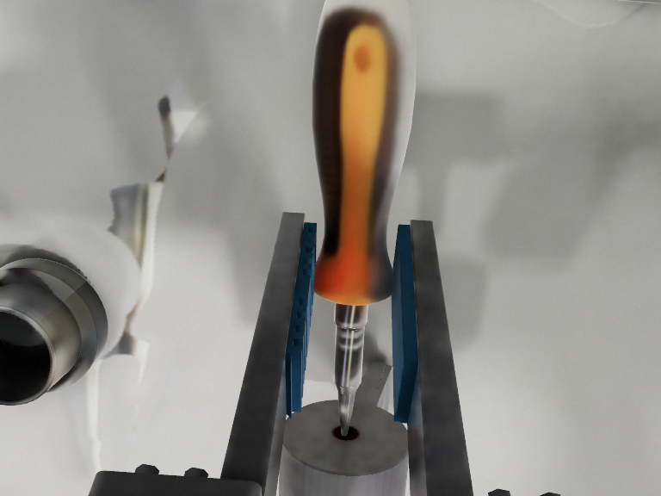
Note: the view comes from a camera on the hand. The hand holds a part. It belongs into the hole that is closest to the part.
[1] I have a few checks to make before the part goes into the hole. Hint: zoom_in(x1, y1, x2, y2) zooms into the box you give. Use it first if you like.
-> zoom_in(280, 340, 410, 470)
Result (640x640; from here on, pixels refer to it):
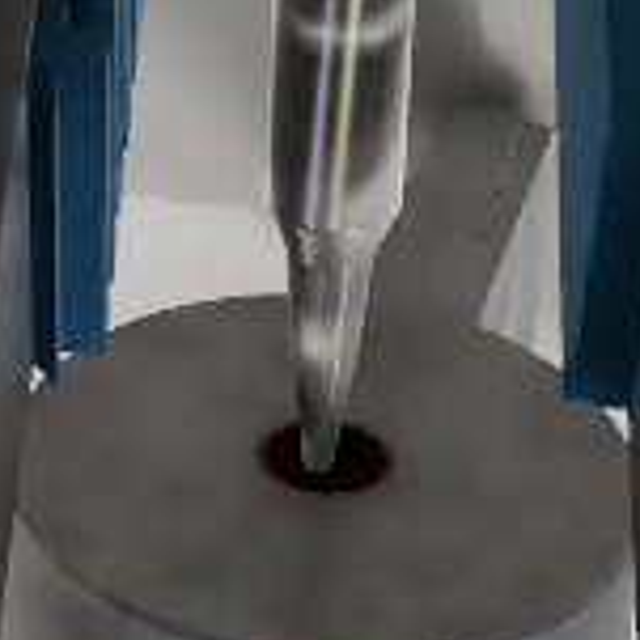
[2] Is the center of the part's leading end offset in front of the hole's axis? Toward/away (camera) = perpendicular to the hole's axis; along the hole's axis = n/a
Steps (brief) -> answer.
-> Leading end at (318, 465), hole at (326, 457)
Gap along the axis ≈ 0.6 mm
Pushed straight in, it lands at (317, 473)
Its miss has a component of 16.7 px toward the viewer
Scale that way ≈ 9.56 px/mm
Offset = 16.7 / 9.56 = 1.7 mm
Final answer: Yes
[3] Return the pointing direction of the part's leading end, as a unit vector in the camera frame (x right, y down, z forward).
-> [-0.04, 0.96, 0.28]
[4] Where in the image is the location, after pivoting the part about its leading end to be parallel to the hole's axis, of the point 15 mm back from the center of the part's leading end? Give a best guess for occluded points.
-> (335, 240)
